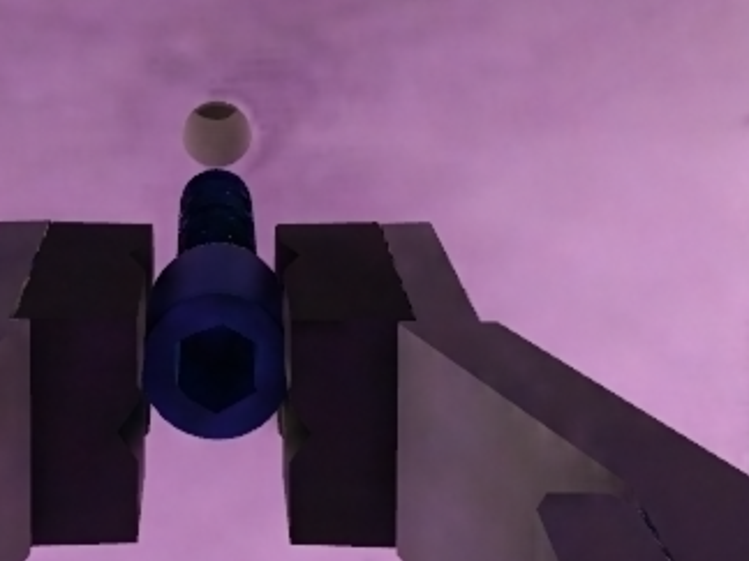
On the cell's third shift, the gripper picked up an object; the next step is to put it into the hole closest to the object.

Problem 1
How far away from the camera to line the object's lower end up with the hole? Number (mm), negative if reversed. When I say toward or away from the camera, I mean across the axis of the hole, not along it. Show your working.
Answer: Leading end at (215, 201), hole at (216, 134)
Gap along the axis ≈ 16.3 mm
Pushed straight in, it lands at (214, 133)
Its miss has a component of 1.3 px towards the camera
Scale that way ≈ 7.18 px/mm
Offset = 1.3 / 7.18 = 0.2 mm
Final answer: 0.2
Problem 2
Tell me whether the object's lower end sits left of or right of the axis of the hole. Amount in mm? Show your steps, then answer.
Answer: Leading end at (215, 201), hole at (216, 134)
Gap along the axis ≈ 16.3 mm
Pushed straight in, it lands at (214, 133)
Its miss has a component of 2.8 px left
Scale that way ≈ 7.49 px/mm
Offset = 2.8 / 7.49 = 0.4 mm
Final answer: Left, 0.4 mm
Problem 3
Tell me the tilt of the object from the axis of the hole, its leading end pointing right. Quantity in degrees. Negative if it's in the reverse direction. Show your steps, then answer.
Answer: Leading end at (215, 201)
20 mm back along its center line: (214, 312)
If it were straight, that would be at (219, 323)
The difference has a component of 3.8 px left
At about 10.97 px/mm, that's 3.8 / 10.97 = 0.3 mm
Its rear end leans asin(0.3 / 20) = 1° that way, so its leading end points right
Final answer: 1
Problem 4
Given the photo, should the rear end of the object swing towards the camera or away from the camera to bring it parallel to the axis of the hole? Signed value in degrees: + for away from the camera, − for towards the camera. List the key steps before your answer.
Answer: If it were straight, the object would be seen about 30° from end-on
It's seen about 27° from end-on
Its rear end leans 30 - 27 = 3° towards the camera, so its leading end points away from the camera
Final answer: 3
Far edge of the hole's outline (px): (217, 167)
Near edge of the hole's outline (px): (215, 102)
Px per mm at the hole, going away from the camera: 7.2
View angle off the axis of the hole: 27°
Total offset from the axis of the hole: 0.4 mm
